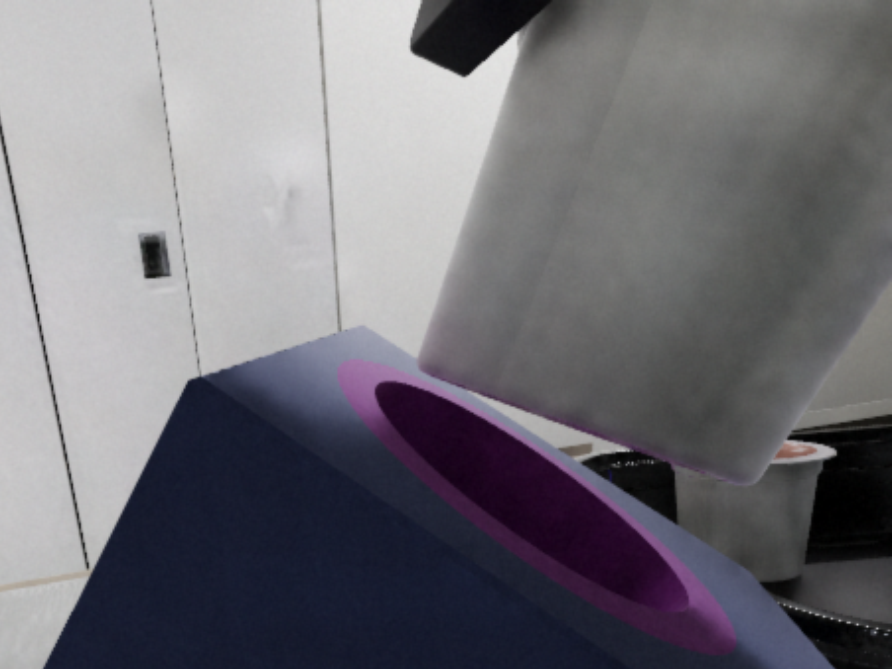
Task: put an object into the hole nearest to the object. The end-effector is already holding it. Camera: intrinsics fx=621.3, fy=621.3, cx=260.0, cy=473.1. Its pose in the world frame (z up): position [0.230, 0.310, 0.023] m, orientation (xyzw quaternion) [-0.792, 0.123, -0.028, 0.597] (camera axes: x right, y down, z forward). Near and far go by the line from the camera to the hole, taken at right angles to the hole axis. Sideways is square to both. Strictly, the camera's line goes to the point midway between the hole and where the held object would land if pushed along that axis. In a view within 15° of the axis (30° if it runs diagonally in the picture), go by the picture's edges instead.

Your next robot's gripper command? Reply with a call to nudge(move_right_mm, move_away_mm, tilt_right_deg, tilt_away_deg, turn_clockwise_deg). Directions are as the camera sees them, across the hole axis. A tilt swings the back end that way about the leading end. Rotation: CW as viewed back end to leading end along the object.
nudge(0.4, 0.3, 14, -7, 0)
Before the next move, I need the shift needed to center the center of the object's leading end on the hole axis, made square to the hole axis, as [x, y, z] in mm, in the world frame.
[0.4, 0.0, -0.3]
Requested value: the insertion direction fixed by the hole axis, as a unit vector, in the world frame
[-0.50, 0.30, -0.81]
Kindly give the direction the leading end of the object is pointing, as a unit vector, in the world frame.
[-0.43, 0.05, -0.90]
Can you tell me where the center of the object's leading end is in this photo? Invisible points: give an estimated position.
(565, 424)
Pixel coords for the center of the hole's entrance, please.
(524, 479)
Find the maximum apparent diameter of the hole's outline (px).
380 px
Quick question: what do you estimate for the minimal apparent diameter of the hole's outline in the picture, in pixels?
79 px
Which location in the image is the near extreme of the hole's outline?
(493, 517)
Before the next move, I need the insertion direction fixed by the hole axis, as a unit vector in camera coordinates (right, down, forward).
[-0.47, 0.78, 0.42]
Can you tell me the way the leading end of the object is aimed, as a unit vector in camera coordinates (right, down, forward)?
[-0.33, 0.92, 0.22]
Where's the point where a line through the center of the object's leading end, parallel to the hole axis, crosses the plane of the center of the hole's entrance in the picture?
(521, 477)
